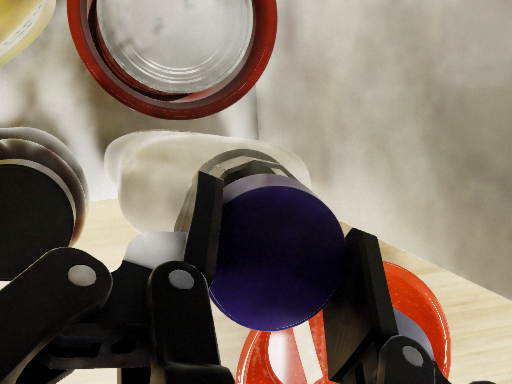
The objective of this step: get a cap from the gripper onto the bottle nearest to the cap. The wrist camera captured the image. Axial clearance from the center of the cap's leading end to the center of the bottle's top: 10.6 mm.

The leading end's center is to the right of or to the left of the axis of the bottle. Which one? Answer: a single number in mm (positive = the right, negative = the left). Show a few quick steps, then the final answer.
Leading end at (264, 242), bottle at (256, 217)
Gap along the axis ≈ 10.6 mm
Pushed straight on, it lands at (253, 234)
Its miss has a component of 3.1 px to the left
Scale that way ≈ 3.04 px/mm
Offset = 3.1 / 3.04 = 1.0 mm
Answer: -1.0
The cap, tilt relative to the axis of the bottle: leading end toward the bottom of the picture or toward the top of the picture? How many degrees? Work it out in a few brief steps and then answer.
Leading end at (264, 242)
10 mm back along its center line: (270, 252)
If it were straight, that would be at (275, 250)
The difference has a component of 1.5 px toward the bottom of the picture
At about 3.47 px/mm, that's 1.5 / 3.47 = 0.4 mm
Its back end leans asin(0.4 / 10) = 2° that way, so its leading end points toward the top of the picture
Answer: up, 2°
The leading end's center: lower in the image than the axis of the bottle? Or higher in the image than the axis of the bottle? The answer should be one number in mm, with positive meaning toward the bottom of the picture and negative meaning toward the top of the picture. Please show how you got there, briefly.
Leading end at (264, 242), bottle at (256, 217)
Gap along the axis ≈ 10.6 mm
Pushed straight on, it lands at (253, 234)
Its miss has a component of 16.4 px toward the bottom of the picture
Scale that way ≈ 3.1 px/mm
Offset = 16.4 / 3.1 = 5.3 mm
Answer: 5.3
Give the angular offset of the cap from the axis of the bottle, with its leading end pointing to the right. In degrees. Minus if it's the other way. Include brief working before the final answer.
Leading end at (264, 242)
10 mm back along its center line: (270, 252)
If it were straight, that would be at (275, 250)
The difference has a component of 5.0 px to the left
At about 3.39 px/mm, that's 5.0 / 3.39 = 1.5 mm
Its back end leans asin(1.5 / 10) = 9° that way, so its leading end points to the right
Answer: 9
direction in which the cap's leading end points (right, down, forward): [-0.15, -0.20, 0.97]
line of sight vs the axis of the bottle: 21°
